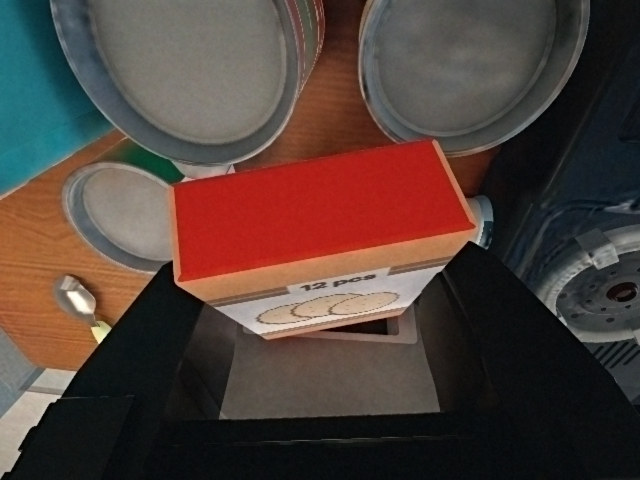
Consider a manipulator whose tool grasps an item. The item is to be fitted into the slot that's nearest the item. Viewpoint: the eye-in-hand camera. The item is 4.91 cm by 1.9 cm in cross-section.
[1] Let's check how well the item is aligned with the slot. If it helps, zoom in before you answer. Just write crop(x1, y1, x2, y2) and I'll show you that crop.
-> crop(200, 80, 490, 370)
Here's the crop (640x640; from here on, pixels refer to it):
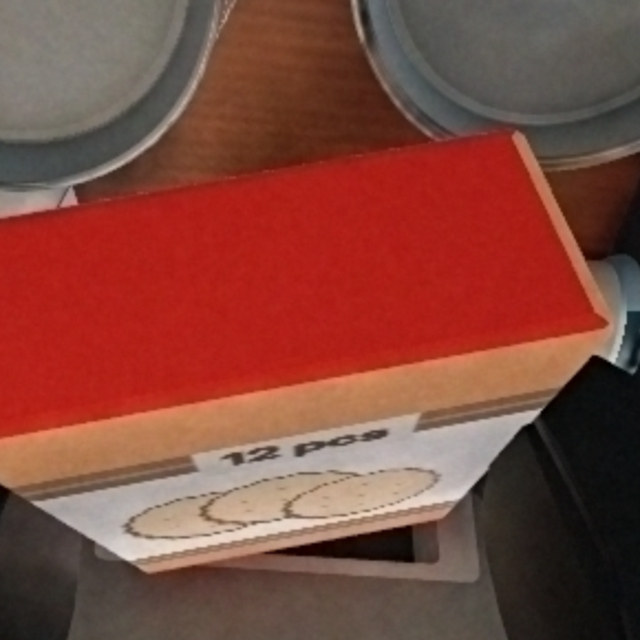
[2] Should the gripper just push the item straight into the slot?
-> No. Turn the item 13.8° clockwise, as seen from its back end. Then guide it straight in.
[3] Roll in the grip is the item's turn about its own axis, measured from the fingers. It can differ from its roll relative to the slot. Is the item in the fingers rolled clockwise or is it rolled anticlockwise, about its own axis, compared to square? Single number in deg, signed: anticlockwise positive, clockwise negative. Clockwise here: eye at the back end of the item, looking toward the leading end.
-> 7.9
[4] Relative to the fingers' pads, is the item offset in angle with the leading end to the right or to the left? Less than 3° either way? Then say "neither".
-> neither
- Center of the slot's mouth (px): (282, 492)
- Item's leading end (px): (281, 488)
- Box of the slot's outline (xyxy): [124, 427, 439, 564]
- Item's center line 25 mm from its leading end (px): (276, 446)
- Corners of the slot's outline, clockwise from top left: (140, 427), (436, 441), (439, 564), (124, 545)
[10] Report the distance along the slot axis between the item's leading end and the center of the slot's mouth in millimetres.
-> Unclear when looking along the axis: about 0 to 9 mm. A look from the side would settle it.
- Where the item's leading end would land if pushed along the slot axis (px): (281, 489)
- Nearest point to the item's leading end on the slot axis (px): (282, 491)
